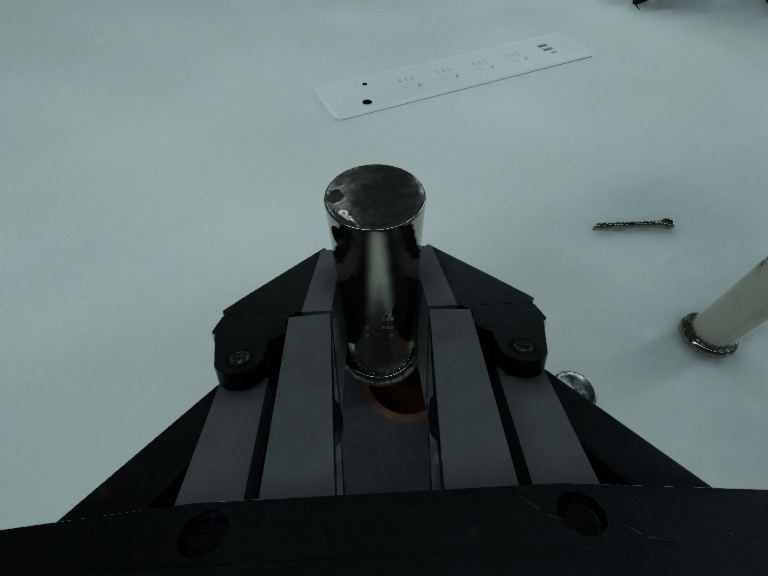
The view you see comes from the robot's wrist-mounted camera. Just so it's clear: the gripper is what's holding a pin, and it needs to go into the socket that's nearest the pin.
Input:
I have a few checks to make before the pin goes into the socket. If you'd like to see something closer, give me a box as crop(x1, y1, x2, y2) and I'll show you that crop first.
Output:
crop(180, 130, 520, 470)
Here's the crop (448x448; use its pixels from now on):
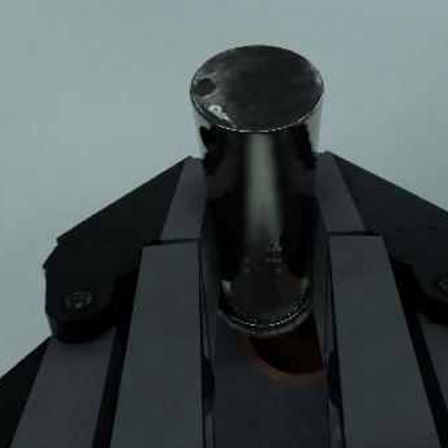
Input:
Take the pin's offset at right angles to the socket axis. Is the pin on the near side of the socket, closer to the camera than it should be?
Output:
No
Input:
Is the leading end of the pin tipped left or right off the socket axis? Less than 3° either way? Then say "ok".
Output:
ok
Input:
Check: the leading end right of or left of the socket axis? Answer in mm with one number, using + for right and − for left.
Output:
-8.9
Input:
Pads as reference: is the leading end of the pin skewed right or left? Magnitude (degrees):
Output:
0.1° right
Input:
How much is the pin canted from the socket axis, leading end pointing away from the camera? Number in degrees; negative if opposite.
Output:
0.4
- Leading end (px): [264, 290]
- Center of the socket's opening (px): [298, 323]
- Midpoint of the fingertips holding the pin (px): [261, 212]
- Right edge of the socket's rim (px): [348, 325]
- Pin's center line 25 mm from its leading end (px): [262, 234]
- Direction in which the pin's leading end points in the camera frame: [0.01, 0.60, 0.80]
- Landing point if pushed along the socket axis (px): [265, 316]
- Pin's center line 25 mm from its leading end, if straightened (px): [262, 234]
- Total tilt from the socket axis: 0.4°
